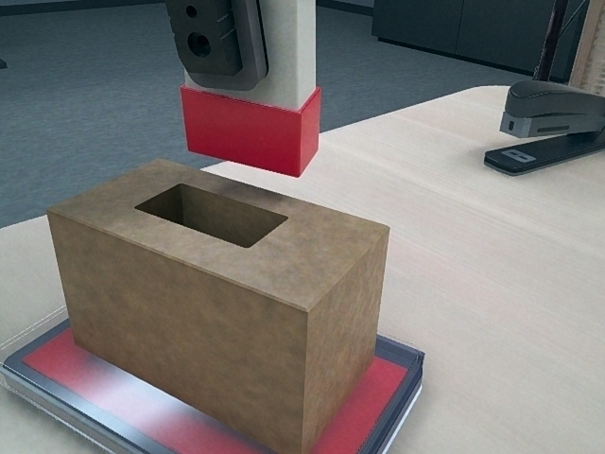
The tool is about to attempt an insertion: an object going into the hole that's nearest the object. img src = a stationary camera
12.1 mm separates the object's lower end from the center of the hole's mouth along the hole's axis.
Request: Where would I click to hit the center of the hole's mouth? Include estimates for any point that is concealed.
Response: (210, 212)
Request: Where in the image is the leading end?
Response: (253, 150)
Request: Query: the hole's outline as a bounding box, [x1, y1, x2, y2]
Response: [132, 182, 290, 249]
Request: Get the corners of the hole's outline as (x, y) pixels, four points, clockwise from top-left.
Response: (132, 207), (180, 182), (290, 217), (248, 249)
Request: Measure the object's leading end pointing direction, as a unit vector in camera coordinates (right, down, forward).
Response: [-0.02, 0.76, 0.65]
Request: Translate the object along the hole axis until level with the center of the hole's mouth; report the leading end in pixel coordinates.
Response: (253, 184)
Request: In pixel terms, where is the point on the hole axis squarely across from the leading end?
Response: (208, 175)
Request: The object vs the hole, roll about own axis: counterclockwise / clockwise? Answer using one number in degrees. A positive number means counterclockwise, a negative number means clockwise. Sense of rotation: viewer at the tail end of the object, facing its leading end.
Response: 10
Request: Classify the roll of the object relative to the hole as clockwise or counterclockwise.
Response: Counterclockwise
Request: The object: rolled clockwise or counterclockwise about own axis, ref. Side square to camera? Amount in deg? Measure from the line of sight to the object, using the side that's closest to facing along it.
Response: 26 deg clockwise
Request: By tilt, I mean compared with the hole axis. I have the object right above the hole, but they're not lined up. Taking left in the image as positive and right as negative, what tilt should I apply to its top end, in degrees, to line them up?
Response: -2°
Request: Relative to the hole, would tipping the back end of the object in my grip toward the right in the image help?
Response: Yes
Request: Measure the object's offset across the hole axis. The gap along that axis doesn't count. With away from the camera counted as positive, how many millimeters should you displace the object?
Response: -19 mm
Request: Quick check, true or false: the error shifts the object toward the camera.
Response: False
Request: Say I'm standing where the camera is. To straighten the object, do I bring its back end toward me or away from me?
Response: Away
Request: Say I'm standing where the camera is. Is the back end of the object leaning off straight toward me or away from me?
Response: Toward
